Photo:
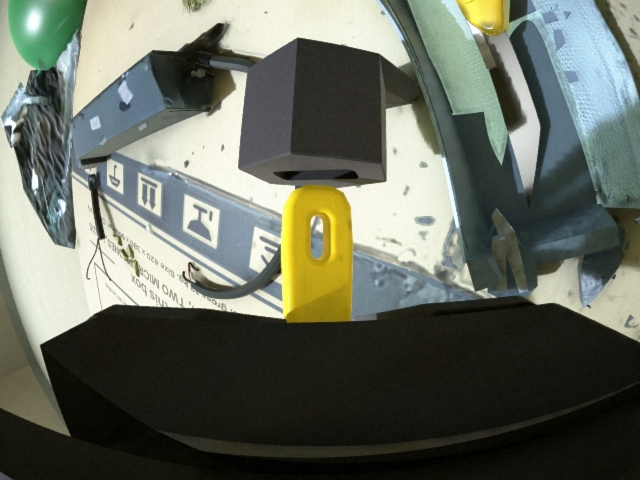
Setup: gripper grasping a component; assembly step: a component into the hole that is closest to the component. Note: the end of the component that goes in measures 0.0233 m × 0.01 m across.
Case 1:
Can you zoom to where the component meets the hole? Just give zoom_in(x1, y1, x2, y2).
zoom_in(270, 160, 490, 380)
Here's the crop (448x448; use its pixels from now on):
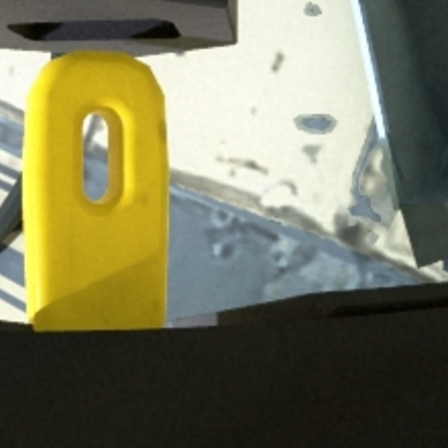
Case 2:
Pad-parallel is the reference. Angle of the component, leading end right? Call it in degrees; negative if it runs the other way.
+1
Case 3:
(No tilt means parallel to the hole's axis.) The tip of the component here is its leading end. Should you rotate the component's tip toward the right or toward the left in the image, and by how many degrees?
Toward the right, 2°
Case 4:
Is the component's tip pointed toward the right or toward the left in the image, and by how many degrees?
Toward the left, 2°
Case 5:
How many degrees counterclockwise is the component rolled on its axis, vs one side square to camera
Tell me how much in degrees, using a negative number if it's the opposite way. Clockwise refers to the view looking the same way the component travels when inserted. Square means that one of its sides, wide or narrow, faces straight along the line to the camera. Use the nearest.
-16
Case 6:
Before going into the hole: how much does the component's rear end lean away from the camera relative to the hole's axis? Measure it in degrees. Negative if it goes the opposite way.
0
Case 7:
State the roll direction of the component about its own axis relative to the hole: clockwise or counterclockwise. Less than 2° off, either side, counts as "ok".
clockwise
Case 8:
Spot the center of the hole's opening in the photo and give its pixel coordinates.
(94, 31)
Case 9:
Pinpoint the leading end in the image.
(95, 53)
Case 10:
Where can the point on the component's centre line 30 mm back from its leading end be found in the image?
(96, 231)
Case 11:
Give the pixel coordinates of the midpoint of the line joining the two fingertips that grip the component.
(101, 361)
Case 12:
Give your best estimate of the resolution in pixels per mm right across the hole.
5.9
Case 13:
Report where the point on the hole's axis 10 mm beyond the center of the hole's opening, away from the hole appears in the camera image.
(92, 89)
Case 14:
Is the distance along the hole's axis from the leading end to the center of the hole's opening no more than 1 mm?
no
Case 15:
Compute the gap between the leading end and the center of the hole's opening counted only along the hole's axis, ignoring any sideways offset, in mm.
4 mm
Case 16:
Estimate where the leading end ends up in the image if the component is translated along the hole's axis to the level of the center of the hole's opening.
(96, 31)
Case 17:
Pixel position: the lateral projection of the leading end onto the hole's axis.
(93, 53)
